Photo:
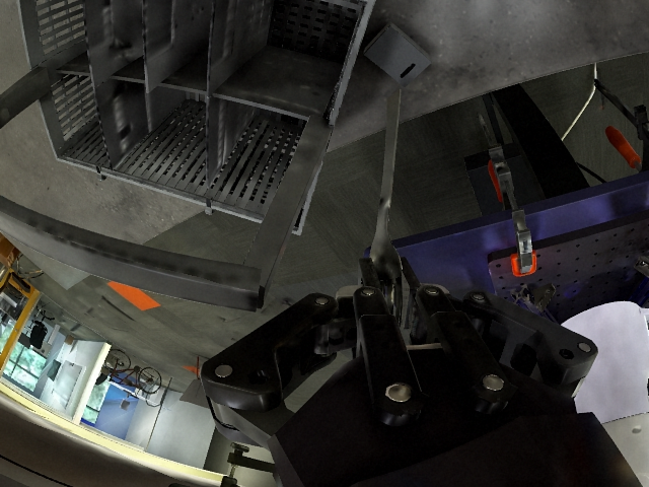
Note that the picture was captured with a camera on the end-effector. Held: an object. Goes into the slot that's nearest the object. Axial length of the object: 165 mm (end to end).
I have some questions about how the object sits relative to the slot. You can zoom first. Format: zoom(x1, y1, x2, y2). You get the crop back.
zoom(320, 50, 440, 170)
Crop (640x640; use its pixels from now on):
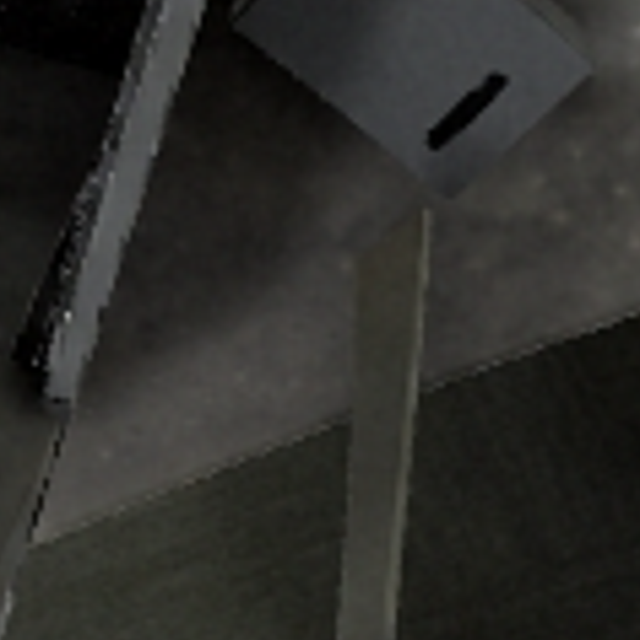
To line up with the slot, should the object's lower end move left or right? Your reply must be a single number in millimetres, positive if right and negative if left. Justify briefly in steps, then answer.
Leading end at (392, 236), slot at (466, 111)
Gap along the axis ≈ 10.9 mm
Pushed straight in, it lands at (393, 206)
Its miss has a component of 75.6 px left
Scale that way ≈ 7.33 px/mm
Offset = 75.6 / 7.33 = 10.3 mm
Answer: 10.3
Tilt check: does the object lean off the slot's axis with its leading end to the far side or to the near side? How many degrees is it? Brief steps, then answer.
If it were straight, the object would be seen about 23° from end-on
It's seen about 41° from end-on
Its rear end leans 41 - 23 = 18° to the far side, so its leading end points to the near side
Answer: Near side, 18°
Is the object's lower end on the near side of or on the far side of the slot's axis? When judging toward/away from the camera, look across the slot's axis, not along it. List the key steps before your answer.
Leading end at (392, 236), slot at (466, 111)
Gap along the axis ≈ 10.9 mm
Pushed straight in, it lands at (393, 206)
Its miss has a component of 96.5 px to the far side
Scale that way ≈ 6.6 px/mm
Offset = 96.5 / 6.6 = 14.6 mm
Answer: Far side
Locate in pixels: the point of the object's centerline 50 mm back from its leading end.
(388, 513)
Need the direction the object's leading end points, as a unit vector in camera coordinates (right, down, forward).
[0.14, -0.92, 0.37]
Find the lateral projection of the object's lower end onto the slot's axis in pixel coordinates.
(468, 137)
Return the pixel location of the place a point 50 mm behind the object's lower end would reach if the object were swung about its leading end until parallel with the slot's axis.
(387, 408)
